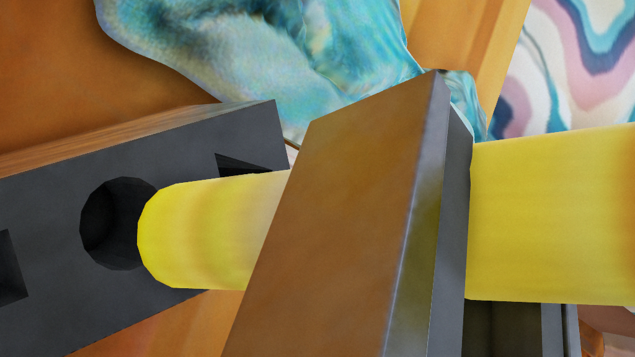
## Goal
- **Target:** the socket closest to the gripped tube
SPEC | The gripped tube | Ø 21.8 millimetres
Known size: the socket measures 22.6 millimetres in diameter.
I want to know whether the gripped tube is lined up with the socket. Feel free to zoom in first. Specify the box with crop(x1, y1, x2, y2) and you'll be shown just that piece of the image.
crop(10, 47, 320, 357)
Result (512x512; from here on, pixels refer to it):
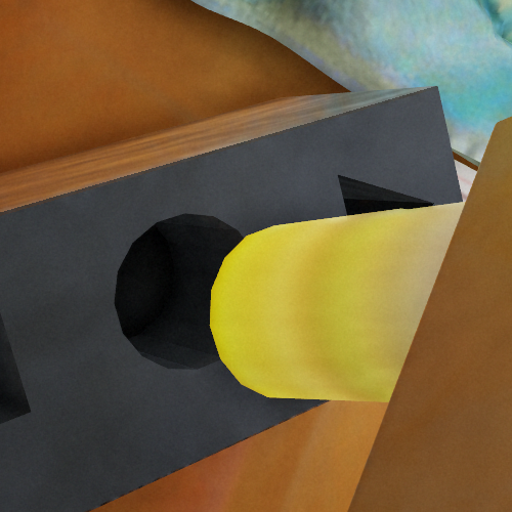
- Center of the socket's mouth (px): (191, 291)
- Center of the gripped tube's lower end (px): (283, 311)
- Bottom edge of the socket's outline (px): (173, 369)
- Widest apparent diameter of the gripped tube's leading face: 173 px
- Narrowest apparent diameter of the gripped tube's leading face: 143 px
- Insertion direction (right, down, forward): [-0.64, -0.04, 0.77]
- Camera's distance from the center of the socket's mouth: 18.2 cm
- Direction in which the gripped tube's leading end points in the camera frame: [-0.71, 0.08, 0.70]
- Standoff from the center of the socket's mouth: 26.9 mm
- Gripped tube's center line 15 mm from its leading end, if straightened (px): (345, 324)
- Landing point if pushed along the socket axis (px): (192, 293)
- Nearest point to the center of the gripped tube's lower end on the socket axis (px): (281, 309)
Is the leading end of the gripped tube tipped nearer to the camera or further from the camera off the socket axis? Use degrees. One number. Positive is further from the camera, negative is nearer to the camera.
-4
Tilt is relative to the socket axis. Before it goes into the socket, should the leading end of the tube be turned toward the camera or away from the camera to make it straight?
away
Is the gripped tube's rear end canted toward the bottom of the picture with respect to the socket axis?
No
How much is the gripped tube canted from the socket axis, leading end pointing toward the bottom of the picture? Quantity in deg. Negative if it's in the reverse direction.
8
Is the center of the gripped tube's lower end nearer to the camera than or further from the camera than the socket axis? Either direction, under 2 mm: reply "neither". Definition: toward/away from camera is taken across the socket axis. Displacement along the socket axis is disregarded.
neither
